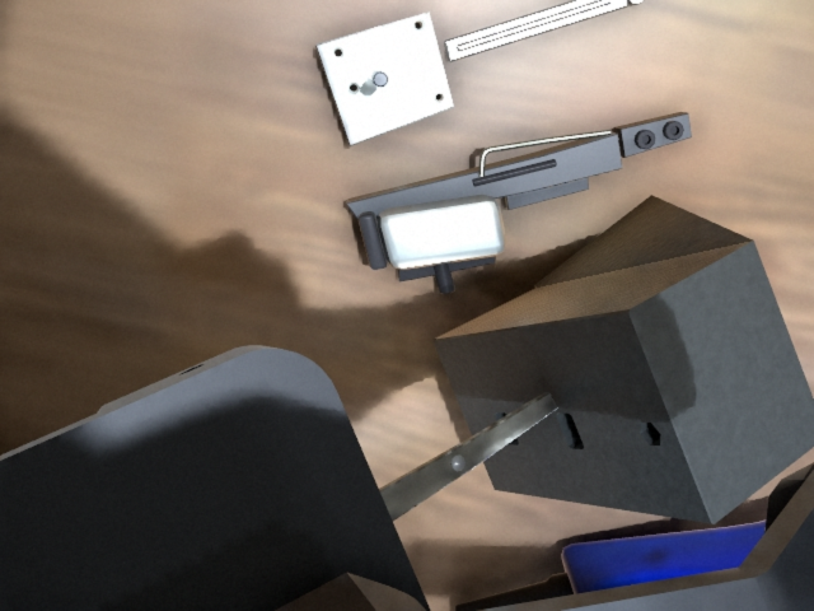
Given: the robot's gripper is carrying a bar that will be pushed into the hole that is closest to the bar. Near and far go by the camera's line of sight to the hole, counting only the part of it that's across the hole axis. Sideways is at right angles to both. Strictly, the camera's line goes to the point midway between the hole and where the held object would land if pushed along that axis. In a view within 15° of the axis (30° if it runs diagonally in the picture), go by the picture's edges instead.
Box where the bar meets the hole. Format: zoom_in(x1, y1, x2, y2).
zoom_in(460, 310, 650, 500)
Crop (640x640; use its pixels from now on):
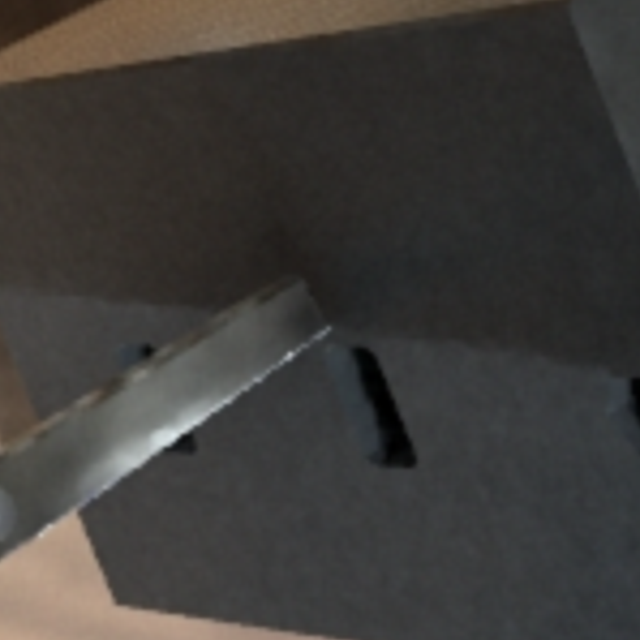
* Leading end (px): [311, 300]
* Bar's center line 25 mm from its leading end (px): [60, 456]
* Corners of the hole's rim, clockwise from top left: [318, 345], [372, 346], [421, 468], [367, 465]
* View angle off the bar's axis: 57°
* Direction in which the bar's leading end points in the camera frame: [0.79, -0.39, 0.47]
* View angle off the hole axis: 57°
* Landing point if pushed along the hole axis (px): [321, 294]
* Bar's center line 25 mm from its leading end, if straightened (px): [55, 451]
